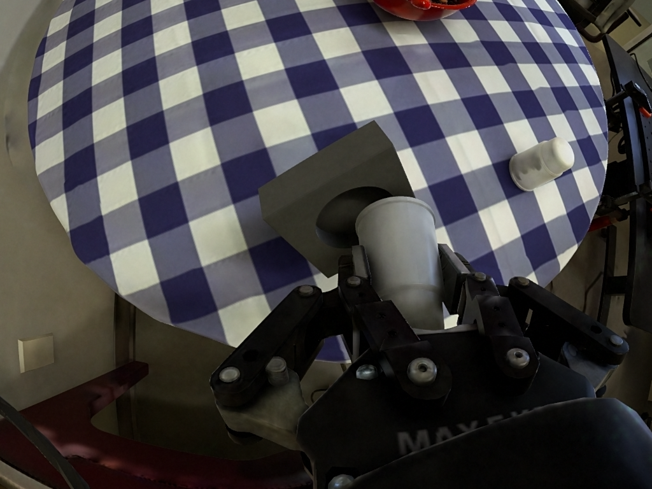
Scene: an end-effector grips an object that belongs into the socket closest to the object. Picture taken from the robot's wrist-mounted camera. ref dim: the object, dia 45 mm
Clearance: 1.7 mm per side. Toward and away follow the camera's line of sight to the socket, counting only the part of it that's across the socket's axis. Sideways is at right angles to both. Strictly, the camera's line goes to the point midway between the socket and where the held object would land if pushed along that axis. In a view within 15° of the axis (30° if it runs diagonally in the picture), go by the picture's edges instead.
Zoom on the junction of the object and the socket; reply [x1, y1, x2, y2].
[250, 140, 530, 420]
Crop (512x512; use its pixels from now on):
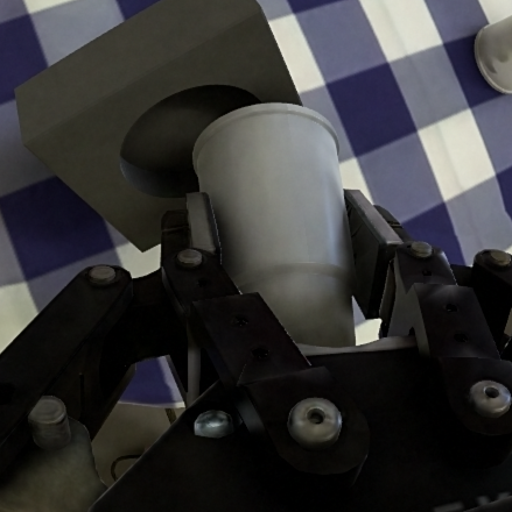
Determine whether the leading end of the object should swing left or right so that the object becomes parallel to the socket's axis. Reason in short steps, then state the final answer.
Leading end at [265, 152]
50 mm back along its center line: [285, 303]
If it were straight, that would be at [336, 288]
The difference has a component of 52.2 px left
At about 3.84 px/mm, that's 52.2 / 3.84 = 13.6 mm
Its back end leans asin(13.6 / 50) = 16° that way, so its leading end points right
Answer: left
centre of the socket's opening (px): [196, 146]
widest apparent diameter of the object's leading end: 146 px
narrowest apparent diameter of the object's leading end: 91 px
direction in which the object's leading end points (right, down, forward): [0.01, -0.82, 0.57]
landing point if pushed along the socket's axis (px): [255, 133]
